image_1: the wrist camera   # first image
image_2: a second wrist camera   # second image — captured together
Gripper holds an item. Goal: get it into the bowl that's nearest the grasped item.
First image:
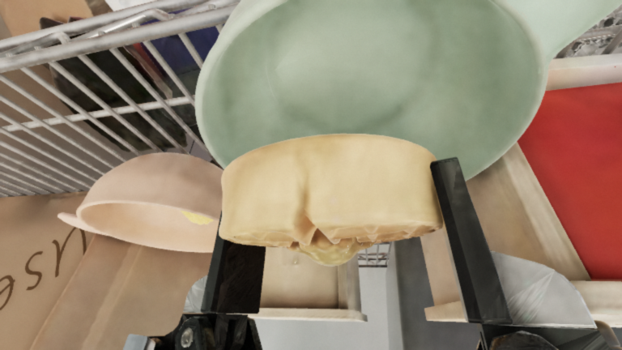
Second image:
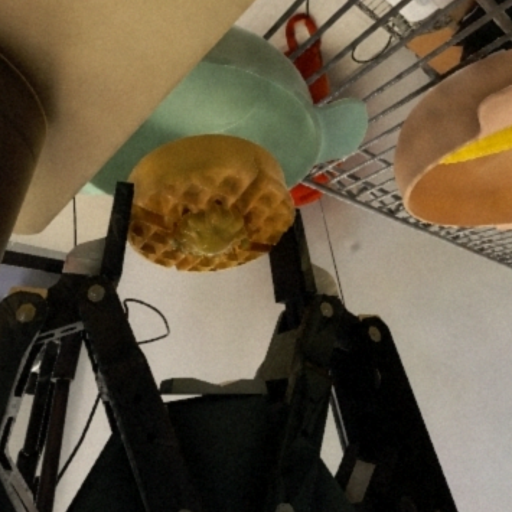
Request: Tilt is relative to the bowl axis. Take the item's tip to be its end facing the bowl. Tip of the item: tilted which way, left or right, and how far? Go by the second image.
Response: 6° to the left

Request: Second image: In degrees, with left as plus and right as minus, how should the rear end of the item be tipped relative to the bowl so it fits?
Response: +6°

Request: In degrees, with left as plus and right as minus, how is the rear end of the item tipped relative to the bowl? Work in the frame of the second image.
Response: -6°

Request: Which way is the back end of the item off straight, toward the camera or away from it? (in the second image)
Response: Toward the camera, by 12°.

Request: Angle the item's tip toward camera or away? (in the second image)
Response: toward

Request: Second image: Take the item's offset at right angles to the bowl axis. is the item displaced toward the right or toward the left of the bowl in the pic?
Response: toward the right

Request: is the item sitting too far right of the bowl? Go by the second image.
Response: yes

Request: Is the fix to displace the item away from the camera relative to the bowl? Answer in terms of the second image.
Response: No

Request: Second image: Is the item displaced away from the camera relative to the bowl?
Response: Yes

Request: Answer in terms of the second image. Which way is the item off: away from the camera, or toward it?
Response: away
